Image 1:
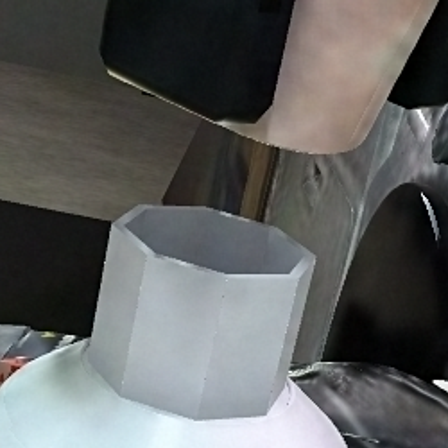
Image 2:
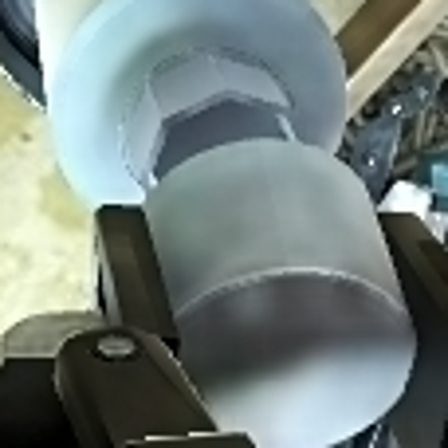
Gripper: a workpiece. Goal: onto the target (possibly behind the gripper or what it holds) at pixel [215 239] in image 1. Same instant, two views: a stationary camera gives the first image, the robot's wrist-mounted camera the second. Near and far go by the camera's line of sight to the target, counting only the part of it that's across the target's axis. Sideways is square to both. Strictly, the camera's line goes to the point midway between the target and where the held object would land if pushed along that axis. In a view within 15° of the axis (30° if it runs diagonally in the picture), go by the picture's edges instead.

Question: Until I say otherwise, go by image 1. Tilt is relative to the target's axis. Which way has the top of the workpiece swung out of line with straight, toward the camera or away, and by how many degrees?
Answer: Toward the camera, 11°
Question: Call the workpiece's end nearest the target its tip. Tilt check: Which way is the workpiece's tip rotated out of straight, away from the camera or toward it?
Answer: The tip is rotated 11° away from the camera.
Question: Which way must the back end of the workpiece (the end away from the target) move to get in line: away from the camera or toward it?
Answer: Away from the camera
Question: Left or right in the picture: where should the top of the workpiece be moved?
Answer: Left
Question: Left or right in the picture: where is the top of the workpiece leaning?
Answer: Right
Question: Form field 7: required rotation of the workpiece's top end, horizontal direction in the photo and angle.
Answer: Left, 12°
